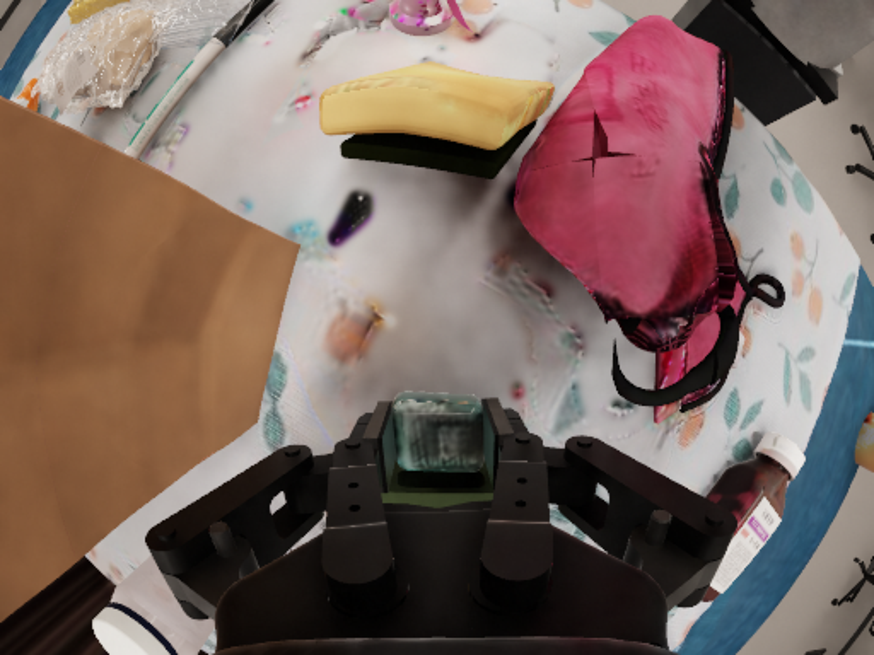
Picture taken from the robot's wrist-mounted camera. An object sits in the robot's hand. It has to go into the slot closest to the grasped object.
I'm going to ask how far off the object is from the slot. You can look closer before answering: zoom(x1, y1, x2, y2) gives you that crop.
zoom(360, 330, 540, 510)
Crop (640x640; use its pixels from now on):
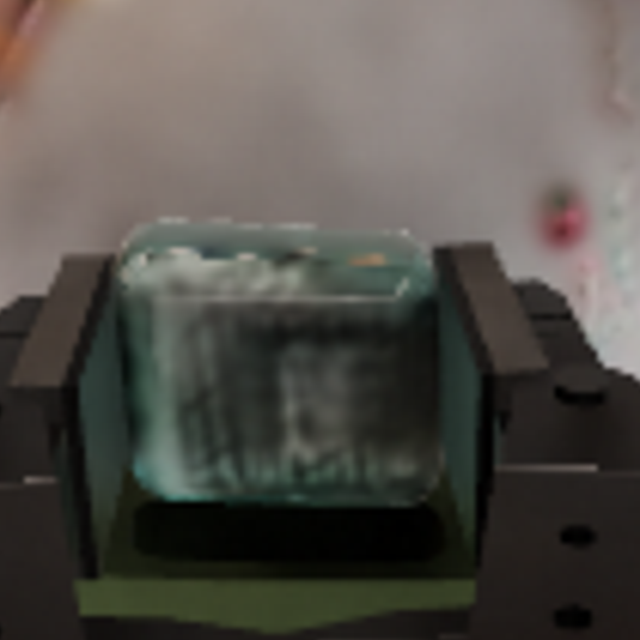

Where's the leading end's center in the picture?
[285, 483]

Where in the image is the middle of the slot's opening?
[287, 529]

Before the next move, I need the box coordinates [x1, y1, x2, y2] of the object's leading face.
[140, 451, 429, 515]

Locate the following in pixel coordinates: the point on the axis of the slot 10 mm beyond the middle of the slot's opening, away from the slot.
[289, 454]

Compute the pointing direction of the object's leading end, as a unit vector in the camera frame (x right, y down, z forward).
[-0.02, 0.99, 0.15]

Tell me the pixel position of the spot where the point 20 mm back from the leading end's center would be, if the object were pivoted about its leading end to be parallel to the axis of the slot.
[289, 326]

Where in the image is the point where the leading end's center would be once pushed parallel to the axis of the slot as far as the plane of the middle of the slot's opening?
[284, 528]

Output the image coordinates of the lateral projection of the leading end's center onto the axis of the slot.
[289, 484]

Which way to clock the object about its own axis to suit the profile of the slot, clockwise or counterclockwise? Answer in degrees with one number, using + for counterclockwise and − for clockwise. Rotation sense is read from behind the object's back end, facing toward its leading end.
2

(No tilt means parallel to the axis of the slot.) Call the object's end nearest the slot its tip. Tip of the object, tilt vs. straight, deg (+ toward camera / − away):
-6°

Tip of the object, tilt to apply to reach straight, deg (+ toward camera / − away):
6°

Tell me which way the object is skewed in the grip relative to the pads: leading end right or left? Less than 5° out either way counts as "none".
none

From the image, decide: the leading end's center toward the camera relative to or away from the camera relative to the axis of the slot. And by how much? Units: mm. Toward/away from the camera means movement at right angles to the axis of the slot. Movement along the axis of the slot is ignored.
0.1 mm away

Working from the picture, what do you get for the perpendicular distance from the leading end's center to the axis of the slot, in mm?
0.4
